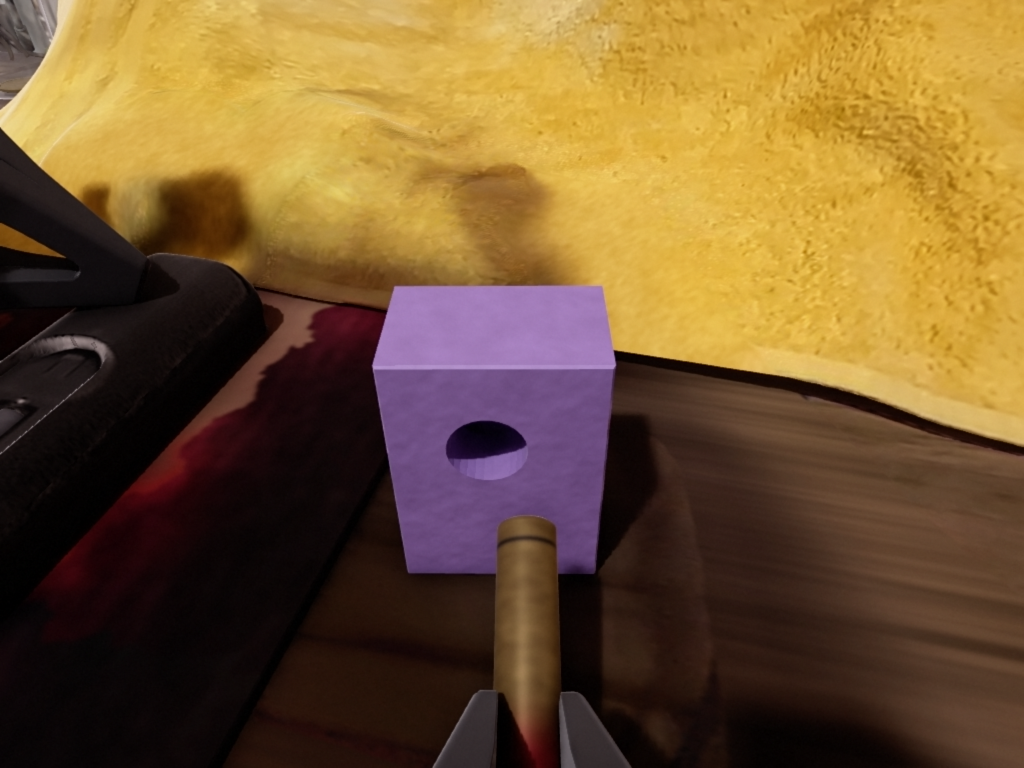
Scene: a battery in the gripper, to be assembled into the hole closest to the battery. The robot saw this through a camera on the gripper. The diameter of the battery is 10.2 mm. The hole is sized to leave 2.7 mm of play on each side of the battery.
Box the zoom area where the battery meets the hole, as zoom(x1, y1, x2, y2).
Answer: zoom(320, 360, 720, 760)
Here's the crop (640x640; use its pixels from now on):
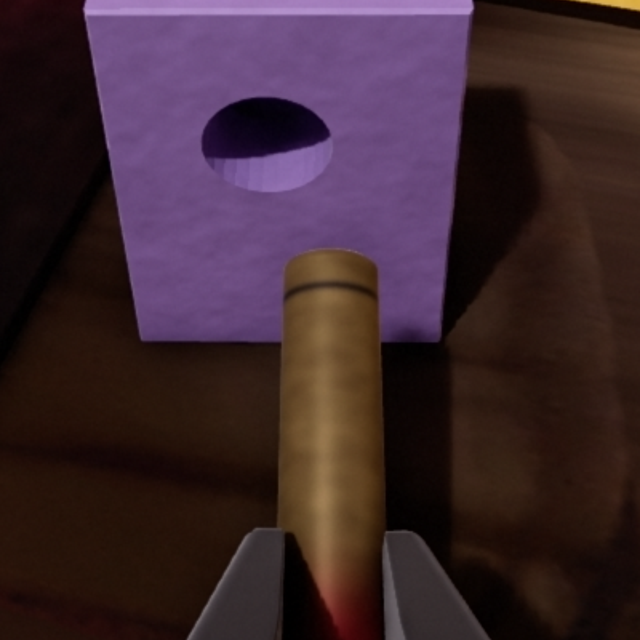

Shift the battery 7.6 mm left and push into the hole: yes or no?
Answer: No. Tilt the battery's rear end 15° towards the camera, pivoting on its leading end. Then make that move, and slide it straight in.
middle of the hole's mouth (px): [266, 146]
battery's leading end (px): [330, 257]
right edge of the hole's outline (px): [333, 148]
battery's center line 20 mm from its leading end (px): [331, 444]
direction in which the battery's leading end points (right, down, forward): [0.01, -0.81, 0.59]
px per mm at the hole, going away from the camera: 6.1
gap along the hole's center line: 15.4 mm
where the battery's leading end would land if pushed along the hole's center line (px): [330, 157]
